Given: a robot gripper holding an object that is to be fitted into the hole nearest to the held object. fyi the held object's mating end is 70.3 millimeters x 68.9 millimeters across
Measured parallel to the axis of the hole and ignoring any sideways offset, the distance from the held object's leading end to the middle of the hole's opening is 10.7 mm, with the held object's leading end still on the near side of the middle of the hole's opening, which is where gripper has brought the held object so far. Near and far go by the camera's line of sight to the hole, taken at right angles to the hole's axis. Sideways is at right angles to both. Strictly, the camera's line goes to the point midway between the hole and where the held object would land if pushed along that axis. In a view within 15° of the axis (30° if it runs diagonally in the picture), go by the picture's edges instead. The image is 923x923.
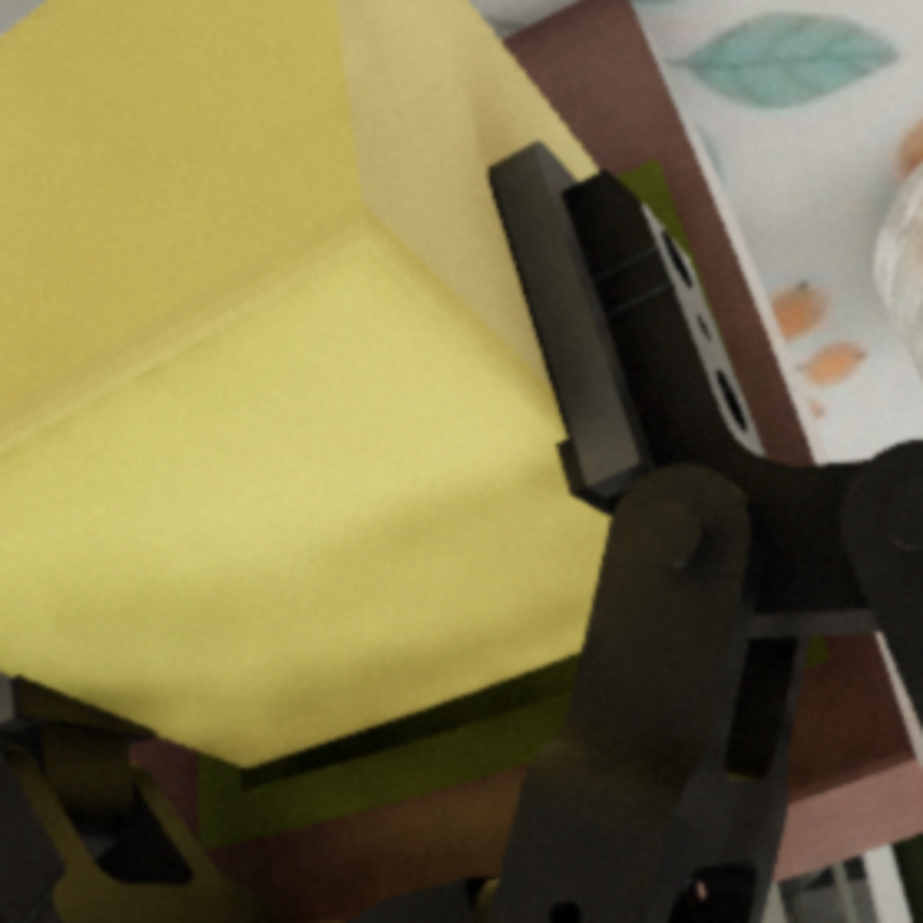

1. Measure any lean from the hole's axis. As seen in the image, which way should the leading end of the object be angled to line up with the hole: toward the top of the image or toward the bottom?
bottom
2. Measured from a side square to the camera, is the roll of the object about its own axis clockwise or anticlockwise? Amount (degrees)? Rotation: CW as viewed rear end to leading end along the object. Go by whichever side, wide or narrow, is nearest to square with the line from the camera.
36° clockwise
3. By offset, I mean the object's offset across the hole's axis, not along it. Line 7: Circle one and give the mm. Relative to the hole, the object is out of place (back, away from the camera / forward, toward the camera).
Forward, toward the camera, 5 mm
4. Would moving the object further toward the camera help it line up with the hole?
No
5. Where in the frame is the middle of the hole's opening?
[442, 489]
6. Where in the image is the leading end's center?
[431, 463]
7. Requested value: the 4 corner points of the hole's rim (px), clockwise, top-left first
[233, 391], [624, 209], [751, 626], [240, 791]
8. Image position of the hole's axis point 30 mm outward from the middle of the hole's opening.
[330, 384]
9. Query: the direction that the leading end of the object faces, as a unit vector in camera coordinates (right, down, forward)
[0.53, 0.51, 0.68]
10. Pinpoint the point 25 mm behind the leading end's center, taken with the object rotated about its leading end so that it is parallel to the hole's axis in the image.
[331, 368]
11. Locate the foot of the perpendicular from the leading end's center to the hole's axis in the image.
[406, 455]
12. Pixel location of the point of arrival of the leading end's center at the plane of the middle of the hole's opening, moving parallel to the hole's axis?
[467, 498]
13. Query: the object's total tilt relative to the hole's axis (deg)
4
